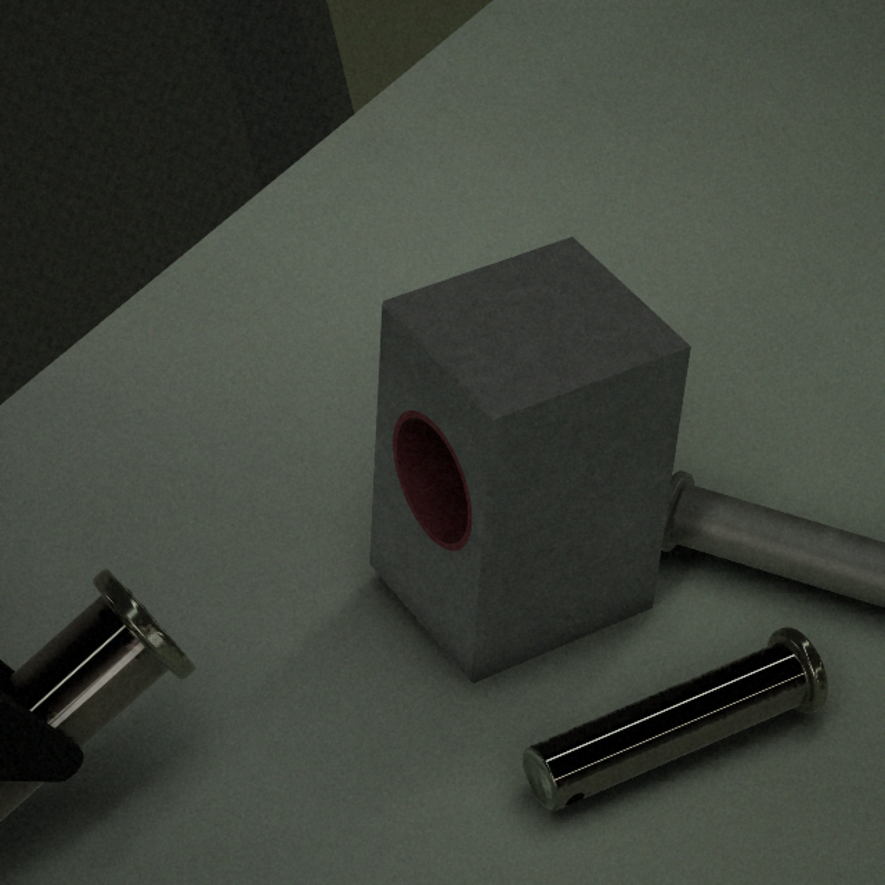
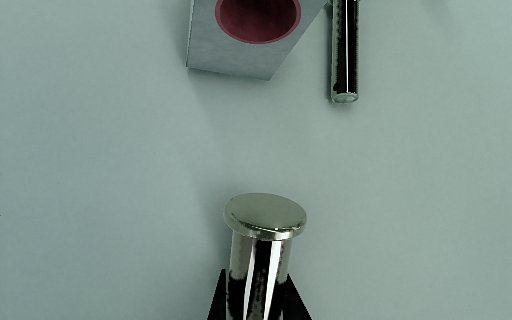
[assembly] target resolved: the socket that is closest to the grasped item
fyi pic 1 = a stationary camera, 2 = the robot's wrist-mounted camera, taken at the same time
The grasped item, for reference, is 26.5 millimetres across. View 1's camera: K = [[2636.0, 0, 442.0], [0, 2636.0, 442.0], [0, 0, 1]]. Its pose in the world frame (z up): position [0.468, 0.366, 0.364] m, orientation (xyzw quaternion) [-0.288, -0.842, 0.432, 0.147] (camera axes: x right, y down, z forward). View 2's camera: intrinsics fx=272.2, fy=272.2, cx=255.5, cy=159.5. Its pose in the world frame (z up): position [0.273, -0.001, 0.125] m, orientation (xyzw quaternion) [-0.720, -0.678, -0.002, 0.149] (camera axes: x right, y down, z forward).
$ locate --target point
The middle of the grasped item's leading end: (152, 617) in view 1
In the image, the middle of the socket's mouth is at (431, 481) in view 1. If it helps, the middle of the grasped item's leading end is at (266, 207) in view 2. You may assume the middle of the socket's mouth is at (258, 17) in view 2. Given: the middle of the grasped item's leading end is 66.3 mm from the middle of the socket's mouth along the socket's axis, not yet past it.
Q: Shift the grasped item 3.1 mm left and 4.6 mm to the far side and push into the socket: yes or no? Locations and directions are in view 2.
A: No. That move goes the wrong way. Swing the grasped item's back end 6° right and 28° to the near side, pivoting on its leading end. Shift the grasped item 3.1 mm left and 4.6 mm to the near side. Then push it straight in.
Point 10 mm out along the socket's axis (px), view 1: (389, 496)
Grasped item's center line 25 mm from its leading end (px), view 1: (54, 704)
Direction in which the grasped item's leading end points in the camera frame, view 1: [0.74, -0.66, 0.11]
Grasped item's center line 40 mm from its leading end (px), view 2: (253, 310)
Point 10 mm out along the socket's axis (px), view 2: (257, 42)
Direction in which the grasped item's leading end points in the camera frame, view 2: [0.10, -0.96, -0.26]
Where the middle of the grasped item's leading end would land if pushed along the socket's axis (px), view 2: (266, 26)
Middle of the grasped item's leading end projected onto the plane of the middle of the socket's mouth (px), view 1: (442, 505)
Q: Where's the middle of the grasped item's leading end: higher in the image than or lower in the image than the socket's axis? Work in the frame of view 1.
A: Lower
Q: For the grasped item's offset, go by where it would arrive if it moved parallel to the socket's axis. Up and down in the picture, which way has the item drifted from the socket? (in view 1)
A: Down
